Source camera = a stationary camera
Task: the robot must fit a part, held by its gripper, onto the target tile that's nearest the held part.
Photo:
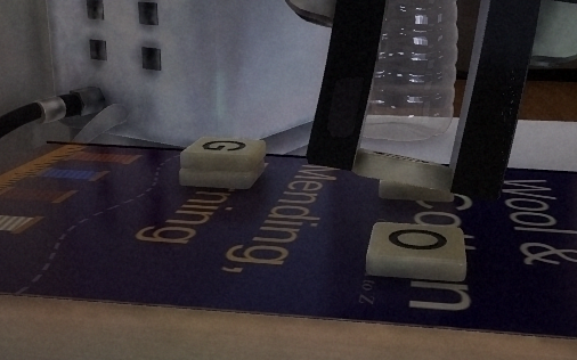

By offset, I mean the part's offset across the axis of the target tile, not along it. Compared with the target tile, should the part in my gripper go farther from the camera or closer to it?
It should go closer to the camera.
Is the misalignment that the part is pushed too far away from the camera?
Yes
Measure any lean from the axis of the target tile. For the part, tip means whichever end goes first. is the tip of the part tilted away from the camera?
no
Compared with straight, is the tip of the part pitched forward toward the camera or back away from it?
The tip is pitched forward toward the camera.
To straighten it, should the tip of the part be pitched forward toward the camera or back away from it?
The tip should be pitched back away from the camera.
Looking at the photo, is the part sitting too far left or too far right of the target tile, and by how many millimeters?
Too far left, 5 mm
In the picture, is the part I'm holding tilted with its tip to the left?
Yes
